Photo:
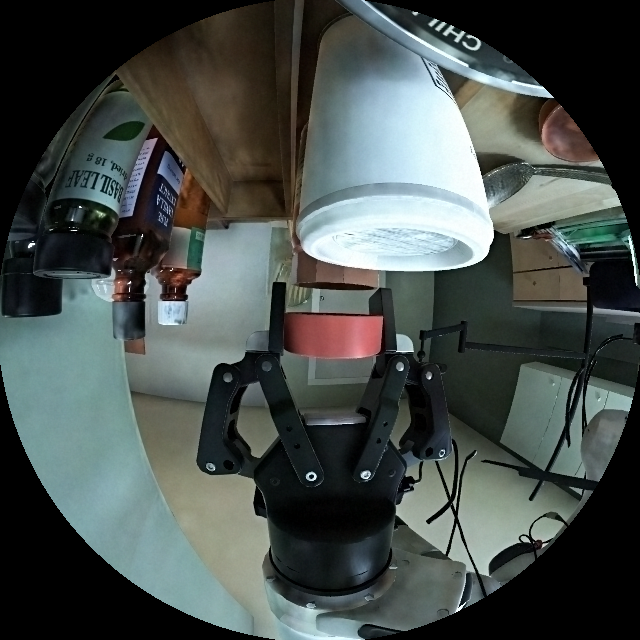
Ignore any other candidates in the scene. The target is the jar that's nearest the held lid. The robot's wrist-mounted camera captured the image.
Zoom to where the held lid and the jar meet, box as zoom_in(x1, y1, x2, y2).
zoom_in(220, 220, 400, 400)
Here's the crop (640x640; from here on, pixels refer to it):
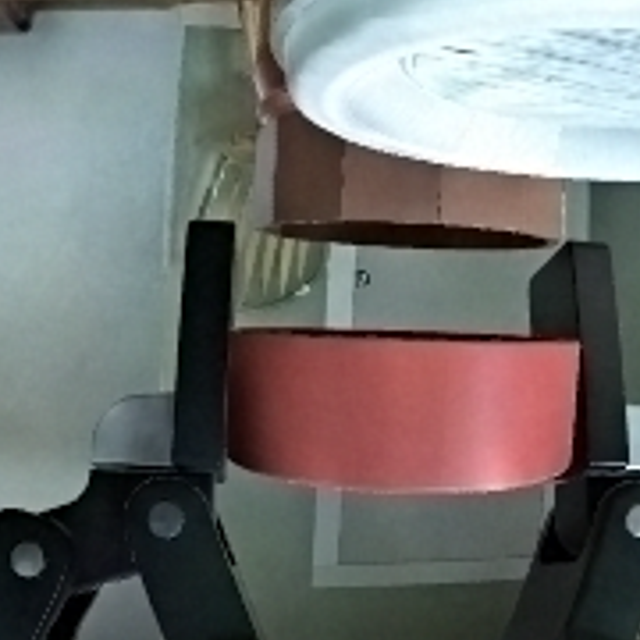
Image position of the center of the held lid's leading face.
[399, 333]
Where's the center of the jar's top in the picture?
[407, 237]
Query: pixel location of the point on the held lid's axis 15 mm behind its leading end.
[396, 428]
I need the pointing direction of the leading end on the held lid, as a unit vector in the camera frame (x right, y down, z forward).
[0.03, -1.00, -0.05]
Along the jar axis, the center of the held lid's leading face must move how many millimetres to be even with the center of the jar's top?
15.5 mm
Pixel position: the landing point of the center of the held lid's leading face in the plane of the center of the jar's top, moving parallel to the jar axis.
[403, 234]
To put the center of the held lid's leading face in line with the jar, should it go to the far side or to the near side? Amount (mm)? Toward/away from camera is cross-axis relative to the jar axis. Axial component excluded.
Can't tell exactly from this view: somewhere between 11.0 mm to the near side and 17.0 mm to the far side. A closer look or another angle would help.
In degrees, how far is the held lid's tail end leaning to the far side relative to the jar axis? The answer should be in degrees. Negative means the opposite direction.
-1
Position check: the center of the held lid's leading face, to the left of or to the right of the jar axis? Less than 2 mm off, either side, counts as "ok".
ok
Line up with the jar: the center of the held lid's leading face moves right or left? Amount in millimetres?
0.6 mm right
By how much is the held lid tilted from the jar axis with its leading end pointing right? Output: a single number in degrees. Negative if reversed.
-1
